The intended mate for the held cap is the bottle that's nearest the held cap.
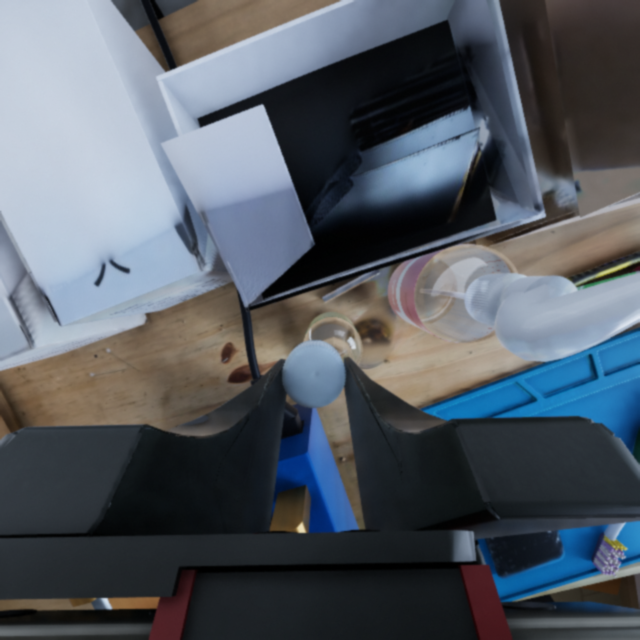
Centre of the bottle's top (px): (333,366)
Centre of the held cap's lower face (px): (314,367)
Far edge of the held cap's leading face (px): (314,395)
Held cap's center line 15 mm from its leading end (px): (314,373)
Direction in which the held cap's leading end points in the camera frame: [0.00, -0.02, 1.00]
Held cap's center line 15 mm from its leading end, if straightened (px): (313,377)
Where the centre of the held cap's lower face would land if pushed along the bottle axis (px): (315,364)
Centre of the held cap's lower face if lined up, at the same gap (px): (333,369)
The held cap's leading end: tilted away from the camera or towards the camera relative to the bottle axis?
Away
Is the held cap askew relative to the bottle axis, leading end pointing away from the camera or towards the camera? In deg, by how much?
7° away
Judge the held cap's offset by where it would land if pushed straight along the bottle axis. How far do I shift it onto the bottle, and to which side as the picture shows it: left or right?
11 mm to the right
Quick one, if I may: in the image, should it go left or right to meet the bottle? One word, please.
right
